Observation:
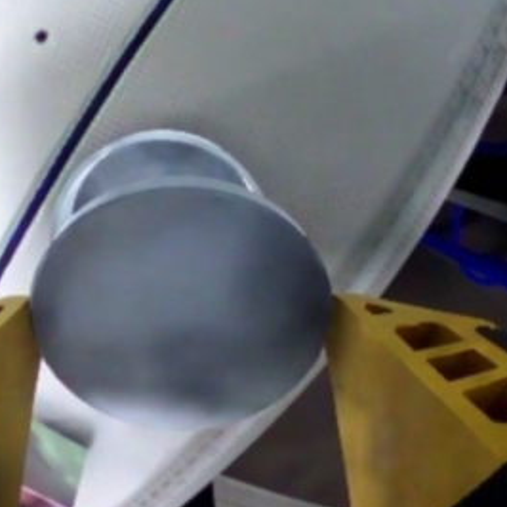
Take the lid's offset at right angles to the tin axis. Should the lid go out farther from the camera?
No

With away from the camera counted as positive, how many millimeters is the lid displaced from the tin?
8 mm

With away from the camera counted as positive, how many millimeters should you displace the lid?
-8 mm

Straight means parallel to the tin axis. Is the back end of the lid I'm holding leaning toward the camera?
No.

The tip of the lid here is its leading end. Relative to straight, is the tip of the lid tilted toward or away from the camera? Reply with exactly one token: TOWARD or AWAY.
TOWARD

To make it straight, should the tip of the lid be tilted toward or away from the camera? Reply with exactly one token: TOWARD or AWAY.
AWAY

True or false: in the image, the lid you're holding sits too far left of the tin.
False
